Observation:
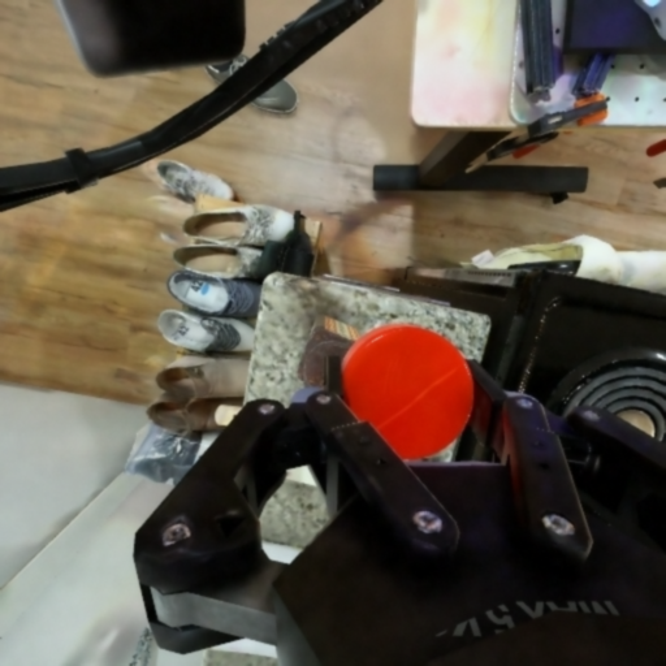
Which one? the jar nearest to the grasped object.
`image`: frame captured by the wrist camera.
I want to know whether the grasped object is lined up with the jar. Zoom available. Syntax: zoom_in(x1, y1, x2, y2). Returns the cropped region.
zoom_in(310, 190, 620, 500)
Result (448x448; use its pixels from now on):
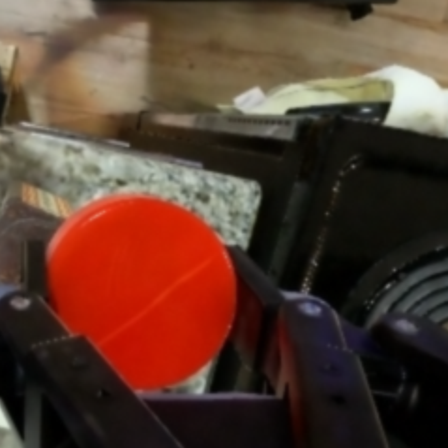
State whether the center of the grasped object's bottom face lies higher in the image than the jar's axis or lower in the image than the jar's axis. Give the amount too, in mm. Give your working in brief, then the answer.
Leading end at x=126, y=280, jar at x=33, y=270
Gap along the axis ≈ 126.9 mm
Pushed straight on, it lands at x=86, y=208
Its miss has a component of 61.9 px up in the image
Scale that way ≈ 1.72 px/mm
Offset = 61.9 / 1.72 = 36.0 mm
Final answer: Higher, 36.0 mm
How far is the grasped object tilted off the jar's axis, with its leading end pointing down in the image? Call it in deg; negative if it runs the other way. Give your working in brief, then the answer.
Leading end at x=126, y=280
20 mm back along its center line: x=139, y=295
If it were straight, that would be at x=139, y=303
The difference has a component of 7.3 px up in the image
At about 3.36 px/mm, that's 7.3 / 3.36 = 2.2 mm
Its rear end leans asin(2.2 / 20) = 6° that way, so its leading end points down in the image
Final answer: 6
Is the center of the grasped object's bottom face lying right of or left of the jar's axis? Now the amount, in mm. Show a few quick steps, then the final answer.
Leading end at x=126, y=280, jar at x=33, y=270
Gap along the axis ≈ 126.9 mm
Pushed straight on, it lands at x=86, y=208
Its miss has a component of 52.1 px right
Scale that way ≈ 1.76 px/mm
Offset = 52.1 / 1.76 = 29.6 mm
Final answer: Right, 29.6 mm
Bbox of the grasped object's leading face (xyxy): [40, 193, 213, 366]
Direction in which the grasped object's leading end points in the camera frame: [0.00, -0.07, 1.00]
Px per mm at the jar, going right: 1.7
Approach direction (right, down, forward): [0.00, -0.18, 0.98]
